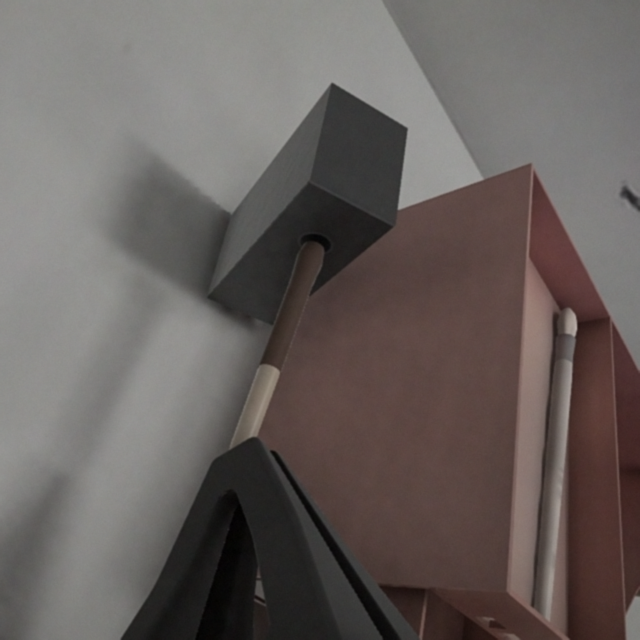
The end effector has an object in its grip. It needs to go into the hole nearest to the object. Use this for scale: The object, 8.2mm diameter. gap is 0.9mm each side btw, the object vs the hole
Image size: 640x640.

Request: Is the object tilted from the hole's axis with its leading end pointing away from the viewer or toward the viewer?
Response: away

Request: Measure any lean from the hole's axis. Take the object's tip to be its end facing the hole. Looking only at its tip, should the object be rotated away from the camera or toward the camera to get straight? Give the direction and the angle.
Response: Toward the camera, 2°

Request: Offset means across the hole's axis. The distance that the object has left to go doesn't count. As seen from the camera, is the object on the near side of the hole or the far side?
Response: near

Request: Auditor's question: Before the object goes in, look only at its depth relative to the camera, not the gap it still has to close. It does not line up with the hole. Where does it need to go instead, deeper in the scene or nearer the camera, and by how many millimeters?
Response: Deeper in the scene, 3.2 mm

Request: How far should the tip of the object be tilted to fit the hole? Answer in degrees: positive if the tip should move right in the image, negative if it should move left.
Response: -7°

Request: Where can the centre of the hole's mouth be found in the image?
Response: (315, 243)

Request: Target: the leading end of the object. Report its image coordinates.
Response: (314, 248)

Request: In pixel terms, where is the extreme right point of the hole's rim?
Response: (330, 246)

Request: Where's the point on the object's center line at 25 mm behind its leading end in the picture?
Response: (290, 311)

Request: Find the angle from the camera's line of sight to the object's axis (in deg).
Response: 52°

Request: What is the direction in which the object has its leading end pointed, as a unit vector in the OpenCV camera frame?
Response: [0.27, -0.80, 0.53]

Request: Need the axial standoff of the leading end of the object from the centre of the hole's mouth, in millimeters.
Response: 4.3 mm
